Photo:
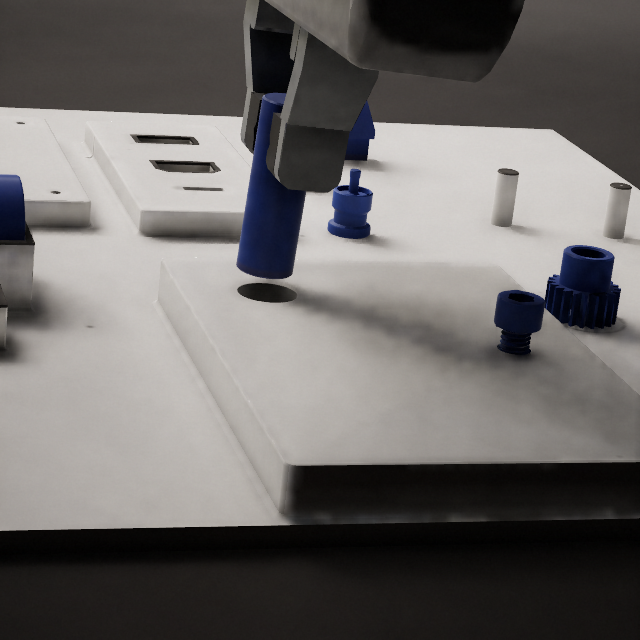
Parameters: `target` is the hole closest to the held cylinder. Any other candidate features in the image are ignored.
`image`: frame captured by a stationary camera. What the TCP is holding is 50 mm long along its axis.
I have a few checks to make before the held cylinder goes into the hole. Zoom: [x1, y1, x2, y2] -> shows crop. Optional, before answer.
[130, 140, 340, 350]
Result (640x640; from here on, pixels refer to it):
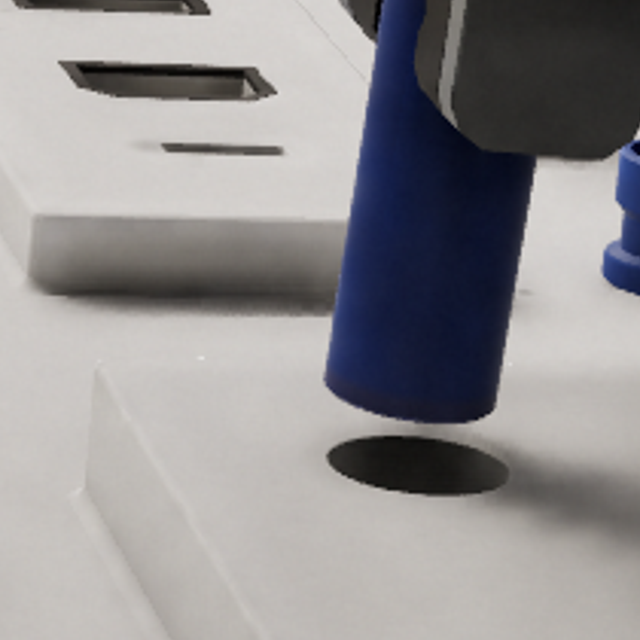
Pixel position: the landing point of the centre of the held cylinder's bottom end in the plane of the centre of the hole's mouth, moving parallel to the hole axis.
(404, 442)
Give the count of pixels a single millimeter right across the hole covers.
10.8
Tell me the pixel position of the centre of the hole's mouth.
(418, 464)
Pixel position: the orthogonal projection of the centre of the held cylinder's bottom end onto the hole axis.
(423, 418)
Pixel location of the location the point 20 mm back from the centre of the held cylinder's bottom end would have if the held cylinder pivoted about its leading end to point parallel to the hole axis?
(429, 191)
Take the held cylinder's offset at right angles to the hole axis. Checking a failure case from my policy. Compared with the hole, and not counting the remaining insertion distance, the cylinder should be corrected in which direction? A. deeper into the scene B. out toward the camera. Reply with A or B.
B
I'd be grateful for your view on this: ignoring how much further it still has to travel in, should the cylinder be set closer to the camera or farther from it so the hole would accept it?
closer
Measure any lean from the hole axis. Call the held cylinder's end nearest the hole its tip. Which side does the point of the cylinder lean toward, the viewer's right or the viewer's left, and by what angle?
The viewer's left, 3°
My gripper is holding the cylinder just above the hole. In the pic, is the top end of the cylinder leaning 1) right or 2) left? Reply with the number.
1
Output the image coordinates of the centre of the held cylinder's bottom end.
(408, 397)
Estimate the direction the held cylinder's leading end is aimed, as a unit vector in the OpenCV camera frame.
[-0.16, 0.94, 0.30]
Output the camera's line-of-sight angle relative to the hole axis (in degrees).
72°
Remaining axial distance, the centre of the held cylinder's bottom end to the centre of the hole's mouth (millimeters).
4.5 mm
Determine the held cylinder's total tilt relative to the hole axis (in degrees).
3°
